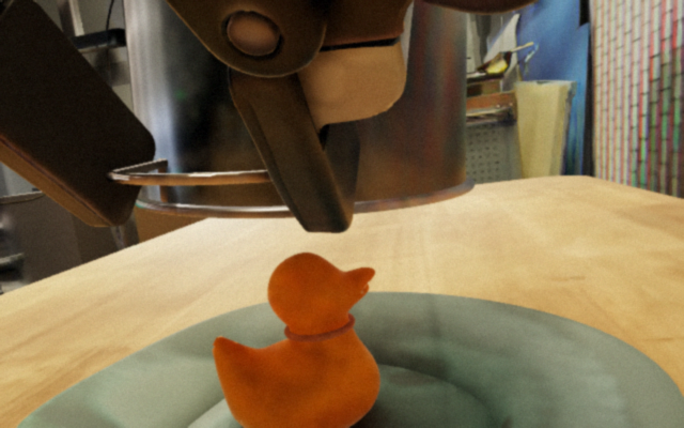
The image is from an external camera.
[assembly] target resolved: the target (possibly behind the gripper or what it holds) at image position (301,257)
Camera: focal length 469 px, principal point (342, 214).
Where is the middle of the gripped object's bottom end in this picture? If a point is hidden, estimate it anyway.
(308, 188)
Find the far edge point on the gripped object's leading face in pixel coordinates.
(304, 172)
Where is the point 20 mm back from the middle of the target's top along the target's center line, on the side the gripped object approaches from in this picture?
(291, 192)
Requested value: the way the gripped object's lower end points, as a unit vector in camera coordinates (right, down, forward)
[0.04, 0.98, 0.19]
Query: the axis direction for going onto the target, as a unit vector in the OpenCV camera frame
[0.14, 0.98, 0.14]
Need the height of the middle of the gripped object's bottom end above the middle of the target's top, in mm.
20.5
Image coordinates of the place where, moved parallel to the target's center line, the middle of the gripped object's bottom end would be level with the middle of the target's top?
(317, 254)
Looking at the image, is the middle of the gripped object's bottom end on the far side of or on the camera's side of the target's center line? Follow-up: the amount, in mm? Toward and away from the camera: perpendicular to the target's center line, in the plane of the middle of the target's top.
0.5 mm to the far side
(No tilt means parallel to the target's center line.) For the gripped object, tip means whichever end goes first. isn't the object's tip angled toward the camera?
no
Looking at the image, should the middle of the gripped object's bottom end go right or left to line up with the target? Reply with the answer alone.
Left
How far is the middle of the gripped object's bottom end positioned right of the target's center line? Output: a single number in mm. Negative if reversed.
5.1
